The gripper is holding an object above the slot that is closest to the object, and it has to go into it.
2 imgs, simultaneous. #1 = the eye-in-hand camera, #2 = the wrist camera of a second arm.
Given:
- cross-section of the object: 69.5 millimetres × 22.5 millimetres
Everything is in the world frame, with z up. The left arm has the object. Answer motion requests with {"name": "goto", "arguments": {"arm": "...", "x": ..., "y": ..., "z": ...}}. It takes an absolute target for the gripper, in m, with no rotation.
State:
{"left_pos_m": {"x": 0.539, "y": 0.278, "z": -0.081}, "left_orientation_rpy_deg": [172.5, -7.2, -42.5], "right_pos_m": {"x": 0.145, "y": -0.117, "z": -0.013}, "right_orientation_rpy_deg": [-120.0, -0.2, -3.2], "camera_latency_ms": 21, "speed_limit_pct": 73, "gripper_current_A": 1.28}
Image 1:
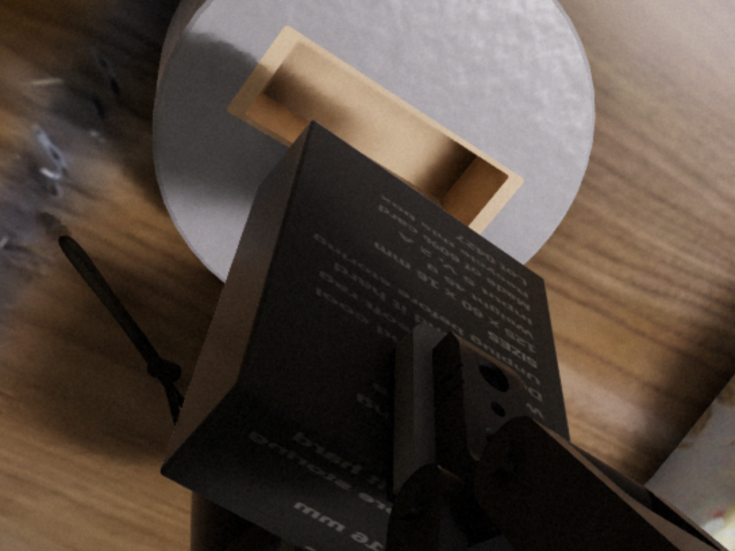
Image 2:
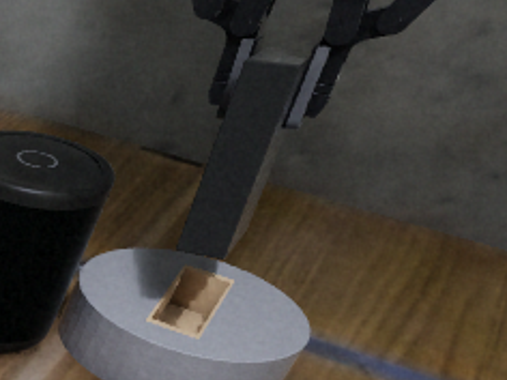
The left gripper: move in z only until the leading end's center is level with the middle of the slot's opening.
{"name": "goto", "arguments": {"arm": "left", "x": 0.539, "y": 0.278, "z": -0.117}}
